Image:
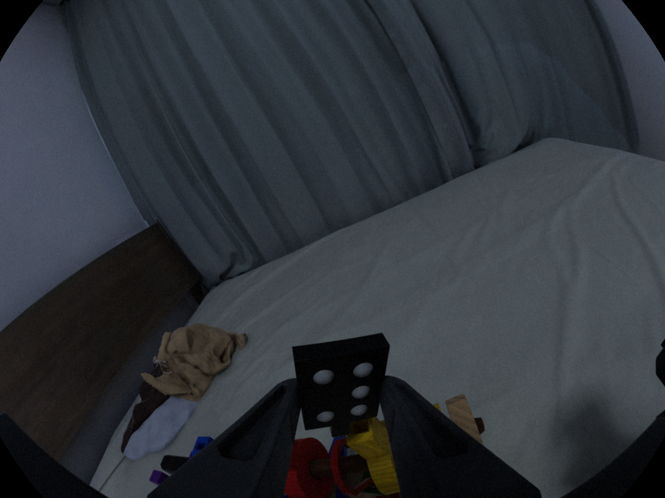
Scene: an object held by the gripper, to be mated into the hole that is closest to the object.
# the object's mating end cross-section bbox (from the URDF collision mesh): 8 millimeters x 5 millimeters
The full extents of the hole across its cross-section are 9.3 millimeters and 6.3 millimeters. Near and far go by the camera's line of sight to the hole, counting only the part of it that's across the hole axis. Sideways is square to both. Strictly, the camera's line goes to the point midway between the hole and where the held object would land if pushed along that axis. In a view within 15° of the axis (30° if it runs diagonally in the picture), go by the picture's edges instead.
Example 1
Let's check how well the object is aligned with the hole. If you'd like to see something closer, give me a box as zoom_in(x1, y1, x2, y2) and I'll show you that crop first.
zoom_in(270, 350, 400, 480)
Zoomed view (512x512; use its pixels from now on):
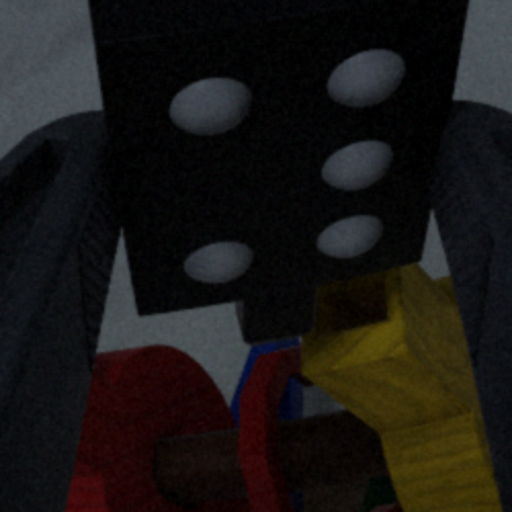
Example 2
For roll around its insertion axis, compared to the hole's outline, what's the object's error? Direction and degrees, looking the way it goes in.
Counterclockwise 14.2°
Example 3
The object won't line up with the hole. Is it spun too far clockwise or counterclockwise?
It's spun 14.2° too far counterclockwise.
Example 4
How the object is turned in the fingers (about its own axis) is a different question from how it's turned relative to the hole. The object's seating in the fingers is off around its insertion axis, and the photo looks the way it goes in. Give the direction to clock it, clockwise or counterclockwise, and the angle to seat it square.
clockwise, 13.3°
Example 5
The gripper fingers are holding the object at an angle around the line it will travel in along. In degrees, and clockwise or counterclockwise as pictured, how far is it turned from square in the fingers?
13.3 degrees, counterclockwise
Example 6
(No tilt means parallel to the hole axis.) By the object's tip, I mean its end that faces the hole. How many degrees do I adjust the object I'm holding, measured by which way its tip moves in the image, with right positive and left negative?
21.8°
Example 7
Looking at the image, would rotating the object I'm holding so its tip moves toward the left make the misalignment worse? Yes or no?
Yes
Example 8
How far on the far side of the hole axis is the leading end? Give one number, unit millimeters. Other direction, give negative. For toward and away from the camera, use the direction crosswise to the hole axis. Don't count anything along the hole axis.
-5.3
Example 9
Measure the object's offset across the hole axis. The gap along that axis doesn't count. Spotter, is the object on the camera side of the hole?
Yes
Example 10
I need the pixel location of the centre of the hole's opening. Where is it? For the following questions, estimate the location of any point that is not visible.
(349, 305)
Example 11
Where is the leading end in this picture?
(274, 331)
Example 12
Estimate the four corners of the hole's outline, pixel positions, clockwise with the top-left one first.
(313, 291), (384, 273), (388, 318), (314, 336)
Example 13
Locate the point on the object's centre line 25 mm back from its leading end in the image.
(276, 216)
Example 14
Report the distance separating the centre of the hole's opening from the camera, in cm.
14.3 cm
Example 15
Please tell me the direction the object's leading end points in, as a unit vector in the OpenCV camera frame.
[0.01, 0.93, 0.36]
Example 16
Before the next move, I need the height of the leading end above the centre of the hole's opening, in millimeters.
14.0
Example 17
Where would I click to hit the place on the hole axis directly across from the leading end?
(302, 258)
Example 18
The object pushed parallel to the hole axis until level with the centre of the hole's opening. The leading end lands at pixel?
(325, 373)
